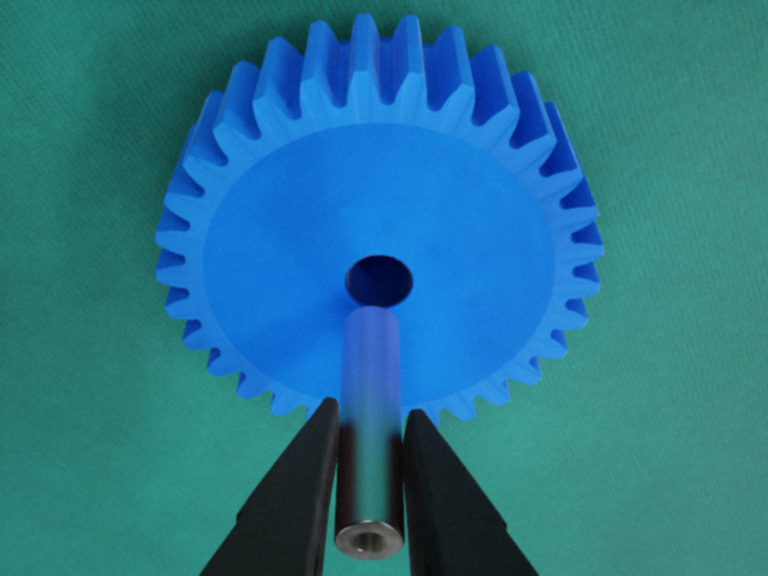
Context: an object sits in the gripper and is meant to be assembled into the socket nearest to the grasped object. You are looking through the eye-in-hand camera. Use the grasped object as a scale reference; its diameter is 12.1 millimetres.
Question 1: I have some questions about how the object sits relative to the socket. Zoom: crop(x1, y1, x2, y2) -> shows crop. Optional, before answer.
crop(190, 120, 520, 450)
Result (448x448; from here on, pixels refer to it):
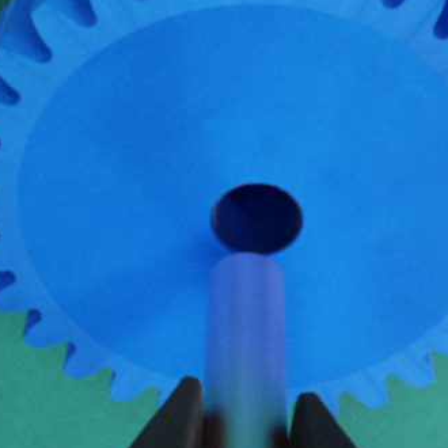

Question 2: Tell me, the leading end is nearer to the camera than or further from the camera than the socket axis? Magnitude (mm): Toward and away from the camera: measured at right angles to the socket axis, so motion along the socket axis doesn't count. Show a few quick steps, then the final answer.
Leading end at (245, 278), socket at (256, 220)
Gap along the axis ≈ 6.8 mm
Pushed straight in, it lands at (246, 251)
Its miss has a component of 31.1 px further from the camera
Scale that way ≈ 4.87 px/mm
Offset = 31.1 / 4.87 = 6.4 mm
Final answer: 6.4 mm further

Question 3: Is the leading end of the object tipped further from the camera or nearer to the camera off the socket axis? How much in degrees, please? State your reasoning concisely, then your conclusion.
Leading end at (245, 278)
30 mm back along its center line: (244, 426)
If it were straight, that would be at (244, 415)
The difference has a component of 11.6 px further from the camera
At about 4.98 px/mm, that's 11.6 / 4.98 = 2.3 mm
Its tail end leans asin(2.3 / 30) = 4° that way, so its leading end points nearer to the camera
Final answer: 4 degrees nearer

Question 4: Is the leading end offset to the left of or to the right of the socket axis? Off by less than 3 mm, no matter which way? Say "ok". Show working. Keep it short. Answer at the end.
Leading end at (245, 278), socket at (256, 220)
Gap along the axis ≈ 6.8 mm
Pushed straight in, it lands at (246, 251)
Its miss has a component of 10.2 px to the left
Scale that way ≈ 6.14 px/mm
Offset = 10.2 / 6.14 = 1.7 mm
Final answer: ok
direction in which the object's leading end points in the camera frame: [-0.01, -0.66, 0.75]
